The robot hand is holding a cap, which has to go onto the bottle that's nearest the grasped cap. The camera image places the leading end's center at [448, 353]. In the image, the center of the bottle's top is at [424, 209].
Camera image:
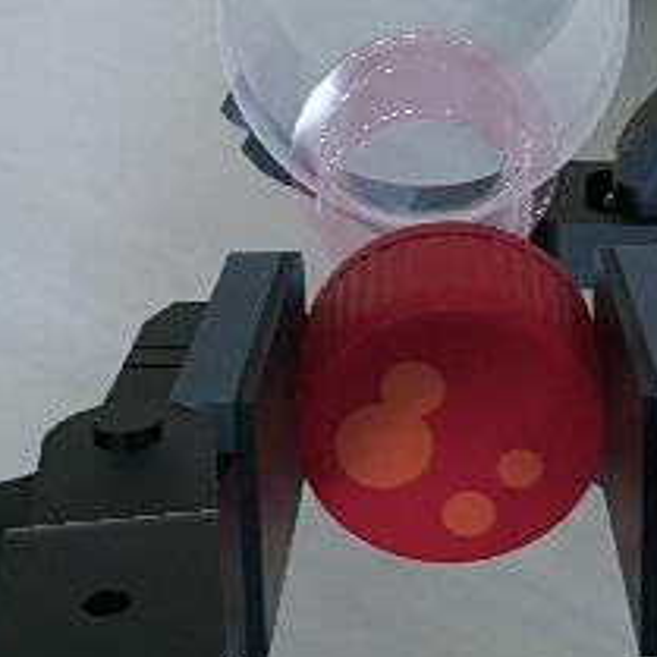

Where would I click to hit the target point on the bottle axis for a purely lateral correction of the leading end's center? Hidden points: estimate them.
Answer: [429, 315]

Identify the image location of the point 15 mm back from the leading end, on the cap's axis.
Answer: [451, 434]

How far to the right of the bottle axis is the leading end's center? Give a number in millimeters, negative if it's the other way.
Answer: 1.7

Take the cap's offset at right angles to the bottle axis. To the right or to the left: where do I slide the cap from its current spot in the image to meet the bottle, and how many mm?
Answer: To the left, 1.7 mm

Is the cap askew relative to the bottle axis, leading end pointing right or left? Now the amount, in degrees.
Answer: Right, 1°

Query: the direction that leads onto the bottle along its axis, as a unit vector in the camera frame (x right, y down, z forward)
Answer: [-0.02, -0.34, 0.94]

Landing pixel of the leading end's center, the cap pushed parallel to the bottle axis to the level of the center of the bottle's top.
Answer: [441, 244]

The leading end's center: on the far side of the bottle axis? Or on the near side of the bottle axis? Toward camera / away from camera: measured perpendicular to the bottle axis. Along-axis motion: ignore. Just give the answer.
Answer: Far side

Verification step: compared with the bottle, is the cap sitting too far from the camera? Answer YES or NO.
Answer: YES

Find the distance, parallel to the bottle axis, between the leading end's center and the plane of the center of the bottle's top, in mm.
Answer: 25.9 mm

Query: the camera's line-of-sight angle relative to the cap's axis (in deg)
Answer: 29°
